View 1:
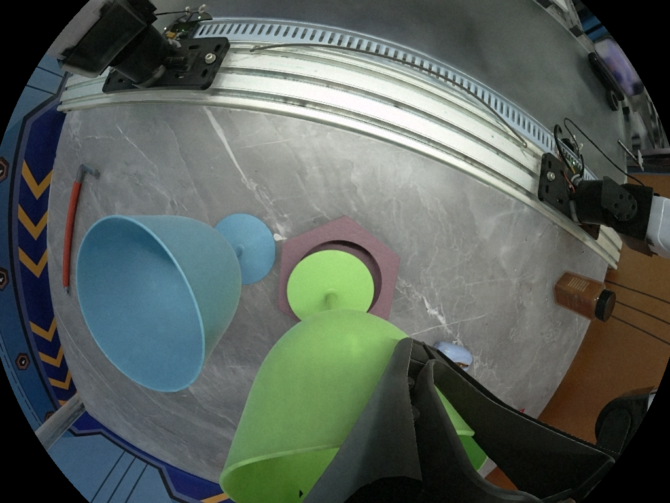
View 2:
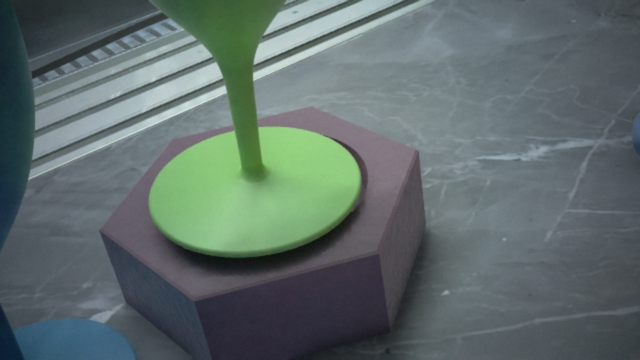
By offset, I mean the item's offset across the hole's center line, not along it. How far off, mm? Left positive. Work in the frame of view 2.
2.1 mm
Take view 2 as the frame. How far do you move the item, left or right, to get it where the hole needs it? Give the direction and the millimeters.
2.1 mm right
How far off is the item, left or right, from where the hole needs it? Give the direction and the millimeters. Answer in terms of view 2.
2.1 mm left
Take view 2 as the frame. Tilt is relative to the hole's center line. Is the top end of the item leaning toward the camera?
Yes
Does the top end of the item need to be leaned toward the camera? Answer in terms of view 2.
No
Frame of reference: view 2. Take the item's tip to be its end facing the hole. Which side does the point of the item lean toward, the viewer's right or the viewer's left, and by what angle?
The viewer's left, 3°
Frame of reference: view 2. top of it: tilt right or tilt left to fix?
left
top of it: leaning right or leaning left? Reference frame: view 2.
right
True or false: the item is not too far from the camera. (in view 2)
True
